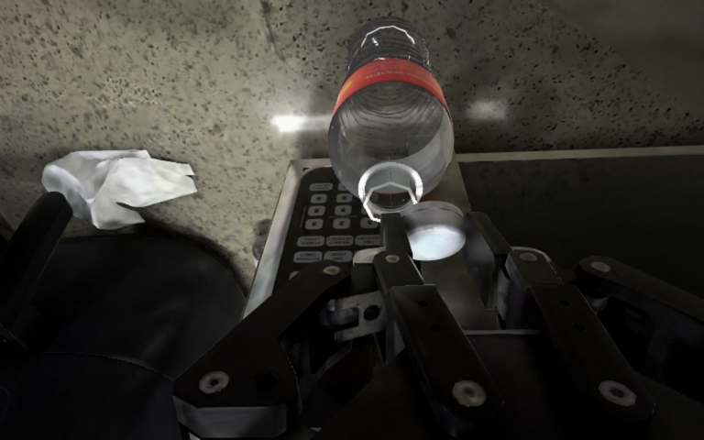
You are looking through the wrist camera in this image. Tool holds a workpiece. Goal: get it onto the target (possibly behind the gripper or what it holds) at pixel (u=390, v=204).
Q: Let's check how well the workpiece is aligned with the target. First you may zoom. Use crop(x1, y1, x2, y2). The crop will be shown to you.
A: crop(330, 130, 520, 320)
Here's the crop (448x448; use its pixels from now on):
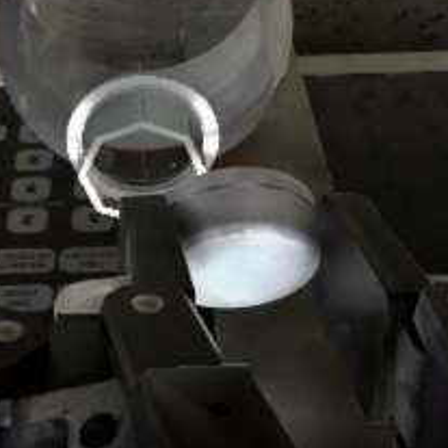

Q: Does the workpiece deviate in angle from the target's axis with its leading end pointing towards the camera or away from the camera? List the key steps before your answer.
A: Leading end at [231, 213]
10 mm back along its center line: [239, 263]
If it were straight, that would be at [237, 251]
The difference has a component of 13.5 px away from the camera
At about 4.5 px/mm, that's 13.5 / 4.5 = 3.0 mm
Its rear end leans asin(3.0 / 10) = 17° that way, so its leading end points towards the camera
So: towards

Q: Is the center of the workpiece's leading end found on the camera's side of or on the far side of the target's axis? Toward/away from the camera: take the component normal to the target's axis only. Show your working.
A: Leading end at [231, 213], target at [142, 174]
Gap along the axis ≈ 10.0 mm
Pushed straight on, it lands at [226, 178]
Its miss has a component of 11.3 px away from the camera
Scale that way ≈ 4.42 px/mm
Offset = 11.3 / 4.42 = 2.6 mm
So: far side

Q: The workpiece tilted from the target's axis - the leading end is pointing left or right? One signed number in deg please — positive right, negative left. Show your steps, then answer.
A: Leading end at [231, 213]
10 mm back along its center line: [239, 263]
If it were straight, that would be at [237, 251]
The difference has a component of 1.6 px right
At about 6.12 px/mm, that's 1.6 / 6.12 = 0.3 mm
Its rear end leans asin(0.3 / 10) = 2° that way, so its leading end points left
So: -2

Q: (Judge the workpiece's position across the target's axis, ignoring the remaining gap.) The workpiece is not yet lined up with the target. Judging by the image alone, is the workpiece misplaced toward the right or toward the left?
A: Toward the right

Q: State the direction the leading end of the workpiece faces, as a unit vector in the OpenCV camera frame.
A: [-0.02, -0.83, 0.56]

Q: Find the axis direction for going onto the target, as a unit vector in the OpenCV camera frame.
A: [0.05, -0.63, 0.78]
